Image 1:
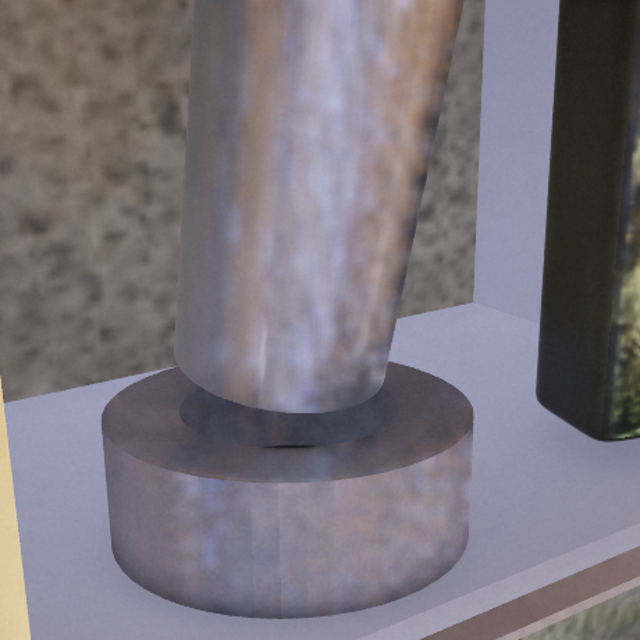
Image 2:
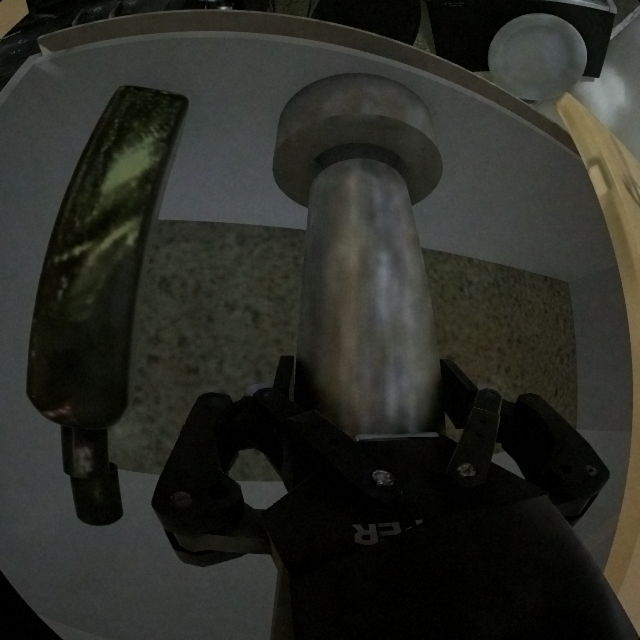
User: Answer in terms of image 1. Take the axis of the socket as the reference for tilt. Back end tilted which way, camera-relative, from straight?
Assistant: Toward the camera.
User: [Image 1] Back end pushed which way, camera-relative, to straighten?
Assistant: Away from the camera.
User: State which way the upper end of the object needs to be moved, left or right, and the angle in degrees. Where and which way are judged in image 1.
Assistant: Left, 8 degrees
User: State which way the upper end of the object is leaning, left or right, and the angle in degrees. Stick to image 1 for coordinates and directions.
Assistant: Right, 8 degrees
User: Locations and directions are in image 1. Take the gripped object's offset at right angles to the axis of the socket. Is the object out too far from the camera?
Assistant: Yes
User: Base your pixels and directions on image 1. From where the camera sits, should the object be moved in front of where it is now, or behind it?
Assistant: in front
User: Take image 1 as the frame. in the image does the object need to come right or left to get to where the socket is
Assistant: right
